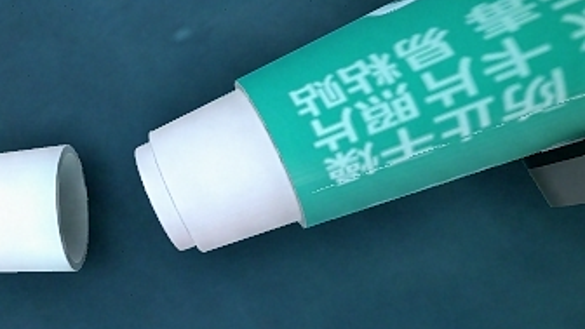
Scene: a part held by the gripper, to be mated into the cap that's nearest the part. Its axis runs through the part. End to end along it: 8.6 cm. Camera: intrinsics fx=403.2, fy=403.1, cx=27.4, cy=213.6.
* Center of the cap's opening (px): (75, 207)
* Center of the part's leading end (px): (158, 198)
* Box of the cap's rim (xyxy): [59, 152, 87, 261]
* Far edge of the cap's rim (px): (87, 206)
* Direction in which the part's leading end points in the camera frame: [-0.82, 0.38, 0.43]
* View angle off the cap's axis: 76°

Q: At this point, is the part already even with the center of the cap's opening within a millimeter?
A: No
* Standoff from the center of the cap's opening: 16 mm
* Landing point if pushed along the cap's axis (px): (64, 205)
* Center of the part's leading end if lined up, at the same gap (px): (161, 201)

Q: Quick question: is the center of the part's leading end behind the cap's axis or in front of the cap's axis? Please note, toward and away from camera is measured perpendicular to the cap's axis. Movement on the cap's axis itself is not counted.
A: In front

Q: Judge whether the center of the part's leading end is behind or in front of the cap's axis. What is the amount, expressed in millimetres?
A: In front, 7 mm

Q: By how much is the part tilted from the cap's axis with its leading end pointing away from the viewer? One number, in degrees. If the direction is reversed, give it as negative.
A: 6

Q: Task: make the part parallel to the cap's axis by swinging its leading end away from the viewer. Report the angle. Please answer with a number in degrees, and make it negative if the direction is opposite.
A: -6
